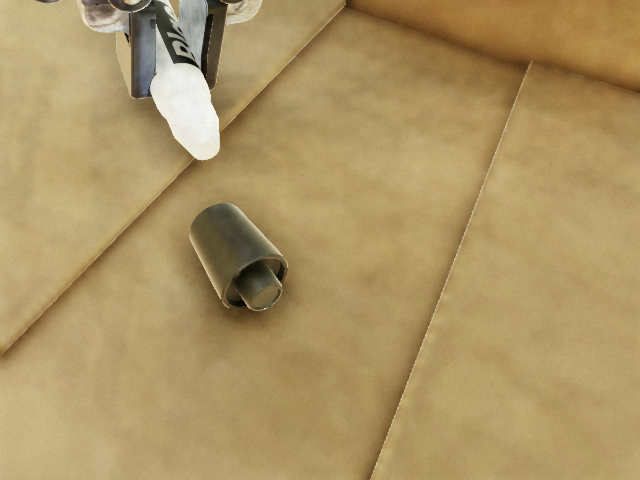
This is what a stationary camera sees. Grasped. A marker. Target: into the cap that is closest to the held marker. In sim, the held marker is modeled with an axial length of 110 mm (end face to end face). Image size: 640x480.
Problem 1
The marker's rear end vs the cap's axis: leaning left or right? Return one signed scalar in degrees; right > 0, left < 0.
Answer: 11
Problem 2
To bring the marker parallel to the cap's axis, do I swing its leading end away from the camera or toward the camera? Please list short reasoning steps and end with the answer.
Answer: Leading end at x=206, y=150
50 mm back along its center line: x=158, y=40
If it were straight, that would be at x=139, y=63
The difference has a component of 10.6 px toward the camera
At about 2.6 px/mm, that's 10.6 / 2.6 = 4.1 mm
Its rear end leans asin(4.1 / 50) = 5° that way, so its leading end points away from the camera
Final answer: Toward
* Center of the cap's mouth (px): x=214, y=224
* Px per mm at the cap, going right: 3.8
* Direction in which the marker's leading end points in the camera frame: [0.41, 0.79, -0.45]
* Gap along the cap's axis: 26.1 mm
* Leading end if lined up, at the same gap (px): x=173, y=166
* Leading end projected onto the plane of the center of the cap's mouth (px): x=249, y=206
